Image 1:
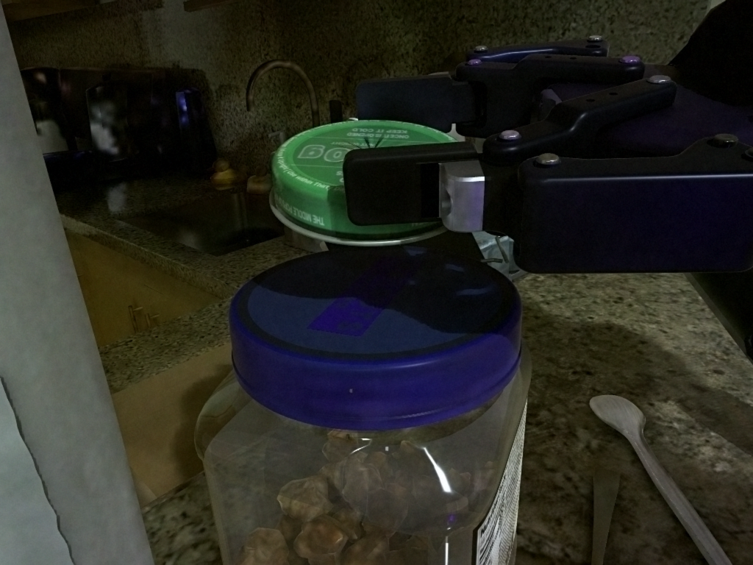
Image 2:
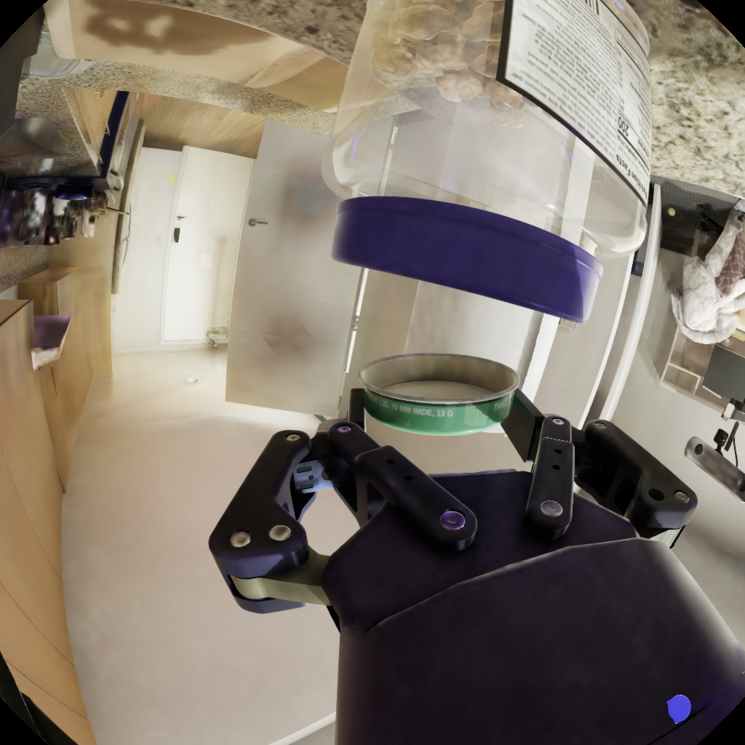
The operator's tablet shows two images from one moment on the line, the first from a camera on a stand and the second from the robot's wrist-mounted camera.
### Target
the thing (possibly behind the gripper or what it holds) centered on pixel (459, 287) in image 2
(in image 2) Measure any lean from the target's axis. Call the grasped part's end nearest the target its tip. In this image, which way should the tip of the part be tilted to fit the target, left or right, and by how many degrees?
Right, 13 degrees
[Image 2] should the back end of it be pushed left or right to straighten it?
left
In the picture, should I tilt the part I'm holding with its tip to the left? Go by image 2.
No
